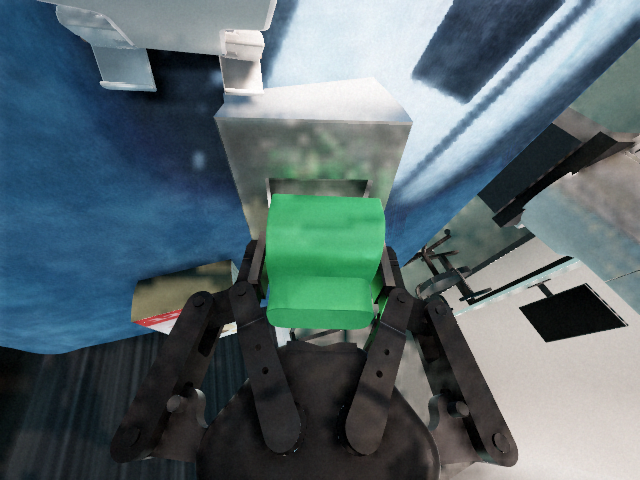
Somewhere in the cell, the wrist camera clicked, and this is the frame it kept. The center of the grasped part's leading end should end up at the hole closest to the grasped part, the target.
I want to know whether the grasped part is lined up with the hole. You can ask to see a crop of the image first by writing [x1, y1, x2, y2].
[200, 140, 400, 340]
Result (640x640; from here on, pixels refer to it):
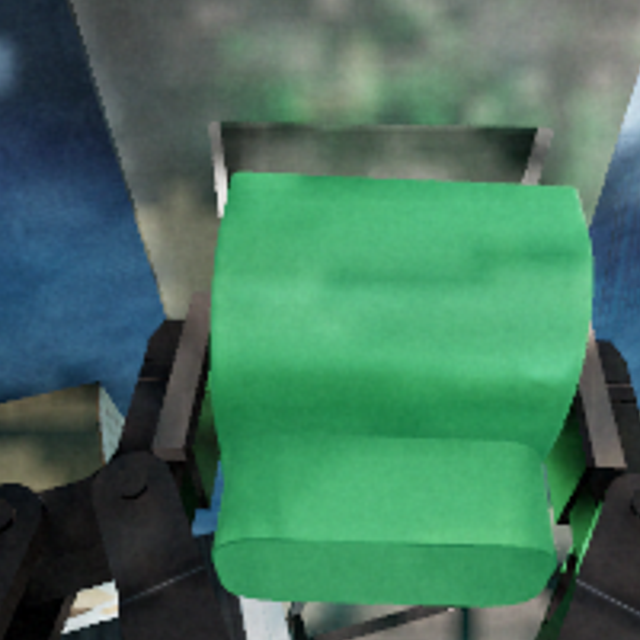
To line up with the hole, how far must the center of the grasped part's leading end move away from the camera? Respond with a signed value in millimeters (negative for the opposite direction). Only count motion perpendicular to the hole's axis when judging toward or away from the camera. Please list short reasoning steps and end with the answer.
Leading end at [388, 289], hole at [371, 246]
Gap along the axis ≈ 9.2 mm
Pushed straight in, it lands at [388, 260]
Its miss has a component of 14.3 px away from the camera
Scale that way ≈ 3.19 px/mm
Offset = 14.3 / 3.19 = 4.5 mm
So: -4.5
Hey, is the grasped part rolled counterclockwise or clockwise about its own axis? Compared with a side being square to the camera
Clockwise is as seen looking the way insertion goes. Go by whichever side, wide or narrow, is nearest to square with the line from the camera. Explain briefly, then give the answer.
Across its leading end, its midline runs from [235, 283] to [540, 295]
Square to the camera, that would run from [236, 288] to [541, 290]
So it's rolled about 3° clockwise
So: Clockwise
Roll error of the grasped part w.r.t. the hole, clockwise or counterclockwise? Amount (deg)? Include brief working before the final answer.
Across its leading end, its midline runs from [235, 283] to [540, 295]
Matched to the hole, that would run from [235, 285] to [541, 293]
So it's rolled about 1° clockwise
So: 1° clockwise
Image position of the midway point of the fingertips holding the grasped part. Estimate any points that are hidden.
[388, 332]
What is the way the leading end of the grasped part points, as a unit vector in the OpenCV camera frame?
[0.01, -0.76, 0.65]
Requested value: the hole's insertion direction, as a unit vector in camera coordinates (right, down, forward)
[-0.01, -0.76, 0.65]
